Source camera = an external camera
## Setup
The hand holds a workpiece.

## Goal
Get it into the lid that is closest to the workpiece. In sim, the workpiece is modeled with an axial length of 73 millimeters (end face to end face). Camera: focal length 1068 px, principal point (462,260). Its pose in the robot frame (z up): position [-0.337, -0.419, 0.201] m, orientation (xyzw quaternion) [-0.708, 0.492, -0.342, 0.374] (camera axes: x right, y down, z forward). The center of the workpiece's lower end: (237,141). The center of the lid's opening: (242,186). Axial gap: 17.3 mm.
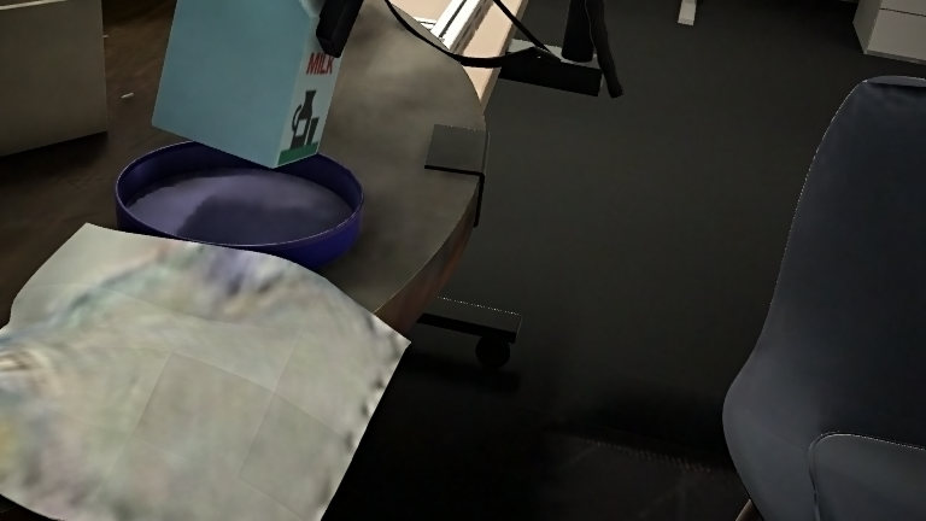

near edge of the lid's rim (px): (241,244)
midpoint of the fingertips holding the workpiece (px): (257,29)
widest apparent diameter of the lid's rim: 242 px
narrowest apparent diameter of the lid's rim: 105 px
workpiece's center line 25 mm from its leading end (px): (255,77)
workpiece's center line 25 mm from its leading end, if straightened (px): (238,78)
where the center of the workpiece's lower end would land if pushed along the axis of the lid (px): (237,182)

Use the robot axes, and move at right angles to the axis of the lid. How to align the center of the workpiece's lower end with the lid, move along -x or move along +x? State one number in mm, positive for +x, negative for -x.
-2.9

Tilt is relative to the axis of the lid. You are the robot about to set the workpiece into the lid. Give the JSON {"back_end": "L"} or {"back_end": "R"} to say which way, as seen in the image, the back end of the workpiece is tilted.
{"back_end": "R"}

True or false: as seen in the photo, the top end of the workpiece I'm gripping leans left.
False

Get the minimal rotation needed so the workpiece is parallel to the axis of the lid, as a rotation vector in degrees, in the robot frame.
[-7, -16, 0]

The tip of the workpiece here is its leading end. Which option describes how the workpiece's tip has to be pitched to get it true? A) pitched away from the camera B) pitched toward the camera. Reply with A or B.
A

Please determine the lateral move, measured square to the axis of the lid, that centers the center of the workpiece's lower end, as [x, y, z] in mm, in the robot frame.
[-2.9, -3.5, 0.0]

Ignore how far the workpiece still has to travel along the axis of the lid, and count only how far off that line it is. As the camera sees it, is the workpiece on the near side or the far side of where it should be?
the far side

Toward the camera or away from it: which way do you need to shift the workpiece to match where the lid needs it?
Toward

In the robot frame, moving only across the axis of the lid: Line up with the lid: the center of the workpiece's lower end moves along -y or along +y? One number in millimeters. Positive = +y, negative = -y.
-3.5

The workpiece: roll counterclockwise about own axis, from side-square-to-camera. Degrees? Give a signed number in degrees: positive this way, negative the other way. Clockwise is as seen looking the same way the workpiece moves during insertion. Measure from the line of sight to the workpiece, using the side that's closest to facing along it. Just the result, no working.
-19

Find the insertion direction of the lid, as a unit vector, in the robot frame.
[0.00, 0.00, -1.00]
